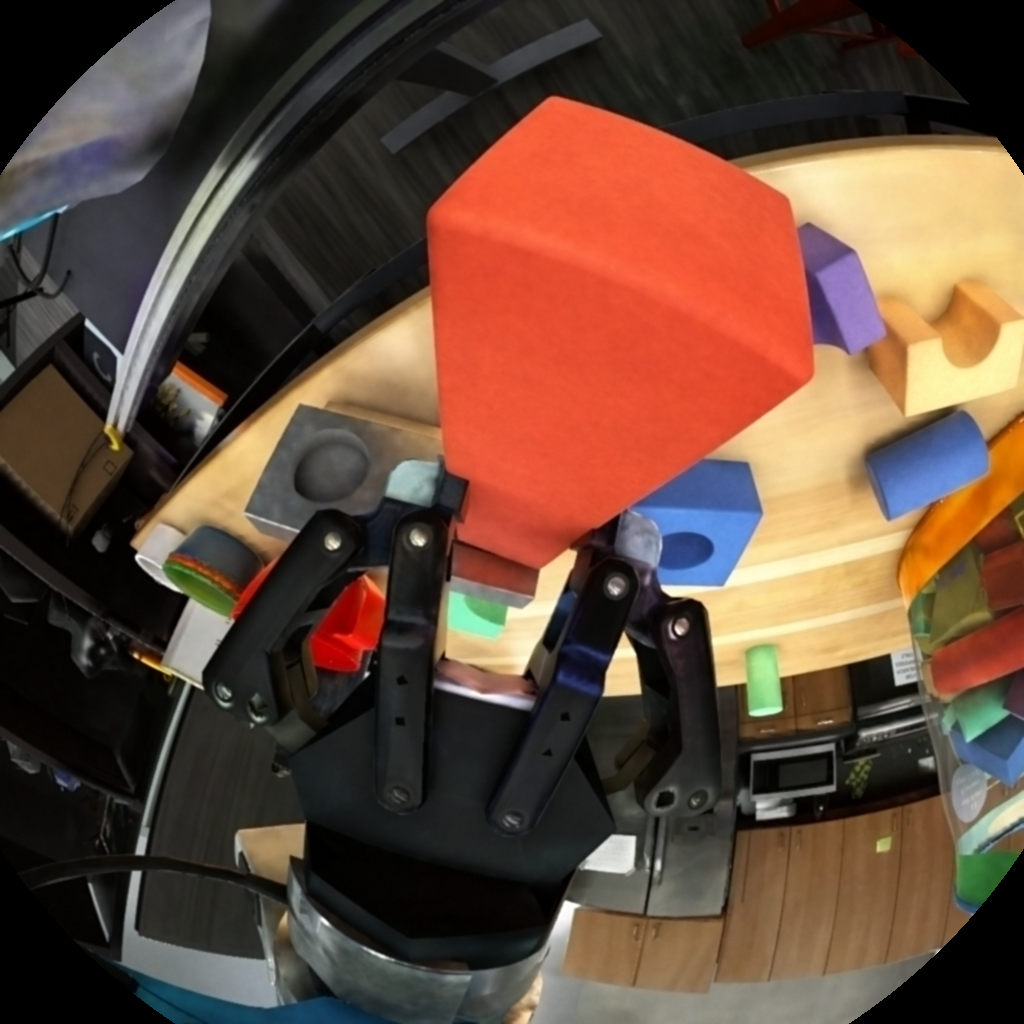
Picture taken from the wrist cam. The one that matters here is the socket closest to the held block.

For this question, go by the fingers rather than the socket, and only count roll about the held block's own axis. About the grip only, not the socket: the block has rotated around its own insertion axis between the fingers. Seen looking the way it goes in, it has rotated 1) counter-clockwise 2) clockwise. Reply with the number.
2
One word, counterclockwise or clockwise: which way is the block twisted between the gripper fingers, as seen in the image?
clockwise
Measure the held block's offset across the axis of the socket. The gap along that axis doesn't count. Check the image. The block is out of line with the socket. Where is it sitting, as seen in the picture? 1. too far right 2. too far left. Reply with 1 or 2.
1
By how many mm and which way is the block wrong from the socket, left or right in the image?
20.7 mm right
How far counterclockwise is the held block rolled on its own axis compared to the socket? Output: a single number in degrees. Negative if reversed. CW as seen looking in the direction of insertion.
-6
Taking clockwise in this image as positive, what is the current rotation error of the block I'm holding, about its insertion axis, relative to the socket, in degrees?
+6°
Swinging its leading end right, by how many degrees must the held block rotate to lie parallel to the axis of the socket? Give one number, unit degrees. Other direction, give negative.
-2
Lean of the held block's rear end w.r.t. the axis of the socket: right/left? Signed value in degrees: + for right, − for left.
-2
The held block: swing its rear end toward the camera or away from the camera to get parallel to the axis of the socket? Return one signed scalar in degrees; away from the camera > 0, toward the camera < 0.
12
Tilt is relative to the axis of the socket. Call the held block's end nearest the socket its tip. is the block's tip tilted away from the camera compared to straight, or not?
yes
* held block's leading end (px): (514, 513)
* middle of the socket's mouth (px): (466, 502)
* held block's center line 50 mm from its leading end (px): (532, 475)
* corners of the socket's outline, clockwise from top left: (437, 453), (518, 475), (499, 556), (410, 531)
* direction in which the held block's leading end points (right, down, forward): [-0.11, 0.24, 0.97]
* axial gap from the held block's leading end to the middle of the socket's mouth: 5.2 mm
